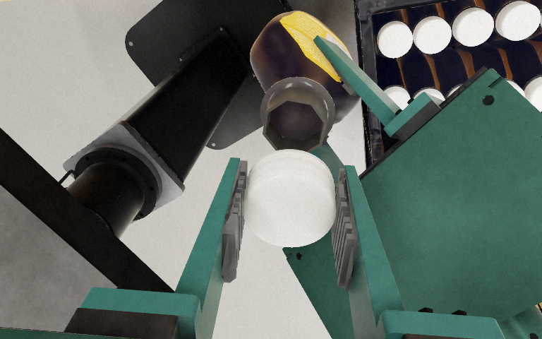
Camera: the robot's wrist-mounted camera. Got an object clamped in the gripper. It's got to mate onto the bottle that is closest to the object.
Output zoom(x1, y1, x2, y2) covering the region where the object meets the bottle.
zoom(210, 60, 380, 230)
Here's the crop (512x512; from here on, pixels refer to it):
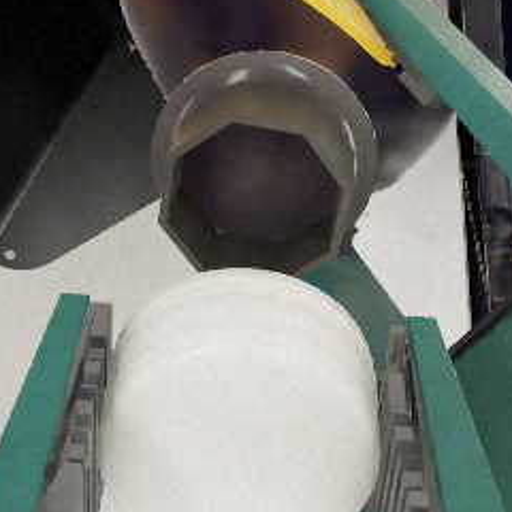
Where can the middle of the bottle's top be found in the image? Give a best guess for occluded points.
[252, 206]
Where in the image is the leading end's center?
[241, 379]
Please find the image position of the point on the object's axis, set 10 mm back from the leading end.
[239, 422]
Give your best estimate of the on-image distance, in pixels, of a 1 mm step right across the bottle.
6.3
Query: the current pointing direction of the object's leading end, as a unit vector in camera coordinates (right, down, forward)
[0.07, -0.54, 0.84]
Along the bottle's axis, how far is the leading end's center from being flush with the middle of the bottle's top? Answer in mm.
31.1 mm
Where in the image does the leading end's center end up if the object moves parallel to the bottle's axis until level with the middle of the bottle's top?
[259, 273]
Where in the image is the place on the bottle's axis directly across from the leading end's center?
[232, 306]
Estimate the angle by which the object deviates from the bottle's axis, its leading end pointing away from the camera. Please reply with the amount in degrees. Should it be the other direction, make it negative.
0
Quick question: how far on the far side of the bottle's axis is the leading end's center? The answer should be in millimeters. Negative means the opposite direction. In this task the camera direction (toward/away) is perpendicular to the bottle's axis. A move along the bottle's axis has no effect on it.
11.6
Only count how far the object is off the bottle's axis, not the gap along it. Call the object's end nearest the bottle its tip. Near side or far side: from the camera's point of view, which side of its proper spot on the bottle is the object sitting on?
Far side
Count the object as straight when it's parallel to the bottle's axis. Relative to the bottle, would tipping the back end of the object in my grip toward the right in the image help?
No
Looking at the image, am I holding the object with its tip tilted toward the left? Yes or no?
Yes
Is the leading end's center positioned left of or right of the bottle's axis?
right
